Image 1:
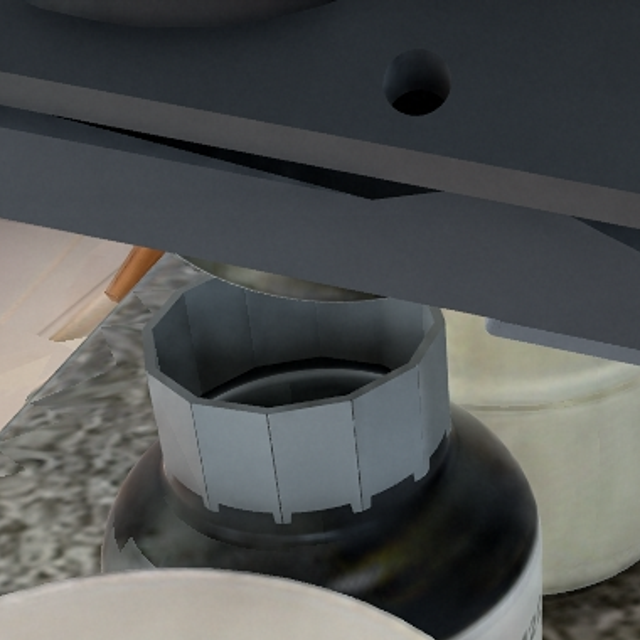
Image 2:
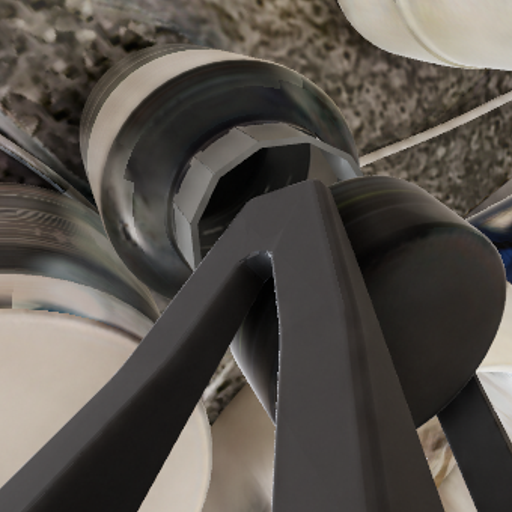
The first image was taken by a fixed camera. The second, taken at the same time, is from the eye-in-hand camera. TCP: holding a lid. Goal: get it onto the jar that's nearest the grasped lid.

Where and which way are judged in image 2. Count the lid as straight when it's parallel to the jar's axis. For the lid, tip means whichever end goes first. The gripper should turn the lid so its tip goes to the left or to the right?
So the tip goes to the right.
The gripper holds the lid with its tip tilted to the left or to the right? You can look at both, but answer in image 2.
The tip is tilted to the left.
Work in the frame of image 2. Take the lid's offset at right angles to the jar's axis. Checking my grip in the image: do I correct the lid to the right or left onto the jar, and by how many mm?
Left, 3.2 mm
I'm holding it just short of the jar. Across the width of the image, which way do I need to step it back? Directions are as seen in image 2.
To the left.
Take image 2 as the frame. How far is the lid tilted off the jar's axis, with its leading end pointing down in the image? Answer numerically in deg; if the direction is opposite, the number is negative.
-12.1
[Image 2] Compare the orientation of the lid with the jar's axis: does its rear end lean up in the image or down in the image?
down
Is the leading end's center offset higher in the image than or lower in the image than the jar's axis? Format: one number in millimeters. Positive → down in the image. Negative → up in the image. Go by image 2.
5.0
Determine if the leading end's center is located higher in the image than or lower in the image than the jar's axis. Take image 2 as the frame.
lower
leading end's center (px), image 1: (316, 189)
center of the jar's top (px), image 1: (290, 326)
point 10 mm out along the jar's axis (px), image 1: (281, 258)
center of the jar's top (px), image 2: (289, 231)
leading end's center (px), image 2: (344, 285)
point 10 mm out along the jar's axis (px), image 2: (307, 247)
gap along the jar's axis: 20.0 mm
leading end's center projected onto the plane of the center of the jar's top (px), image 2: (305, 251)
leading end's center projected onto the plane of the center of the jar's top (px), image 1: (331, 330)
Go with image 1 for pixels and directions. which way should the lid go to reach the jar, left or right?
left
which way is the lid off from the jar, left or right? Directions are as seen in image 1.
right
